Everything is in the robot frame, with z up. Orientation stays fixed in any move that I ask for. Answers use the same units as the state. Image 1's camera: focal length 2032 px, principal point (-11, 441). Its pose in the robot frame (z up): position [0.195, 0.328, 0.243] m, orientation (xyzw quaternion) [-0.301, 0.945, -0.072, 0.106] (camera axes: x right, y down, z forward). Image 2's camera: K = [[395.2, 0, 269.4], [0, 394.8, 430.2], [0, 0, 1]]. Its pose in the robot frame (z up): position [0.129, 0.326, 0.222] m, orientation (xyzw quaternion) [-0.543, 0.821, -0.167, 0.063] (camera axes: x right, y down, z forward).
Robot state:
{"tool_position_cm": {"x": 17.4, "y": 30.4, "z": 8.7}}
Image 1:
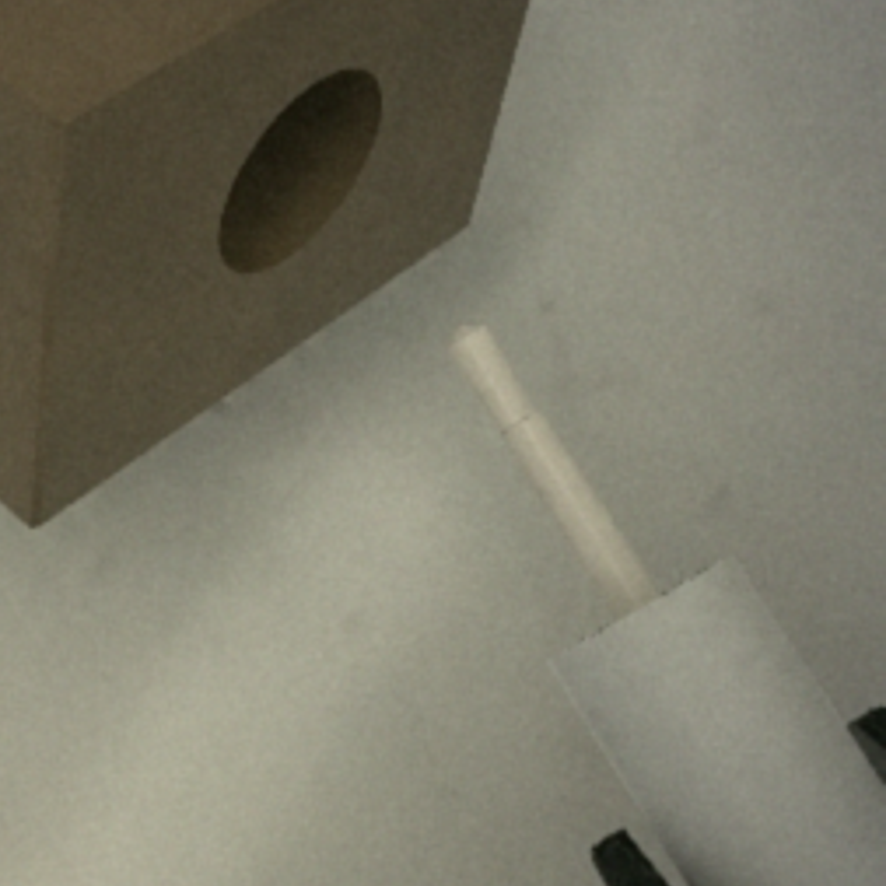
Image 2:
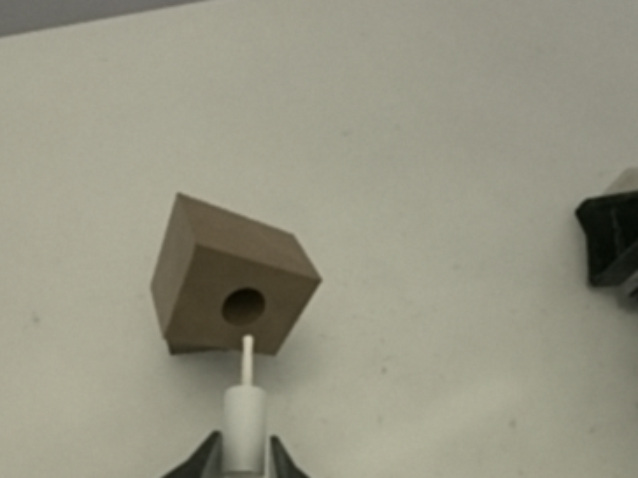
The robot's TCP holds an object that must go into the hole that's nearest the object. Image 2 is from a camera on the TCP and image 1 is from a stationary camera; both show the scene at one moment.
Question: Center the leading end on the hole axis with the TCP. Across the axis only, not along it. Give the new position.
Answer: {"x": 17.3, "y": 30.0, "z": 8.4}

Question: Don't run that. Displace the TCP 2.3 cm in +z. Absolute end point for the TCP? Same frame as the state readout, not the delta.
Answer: {"x": 17.4, "y": 30.4, "z": 11.0}
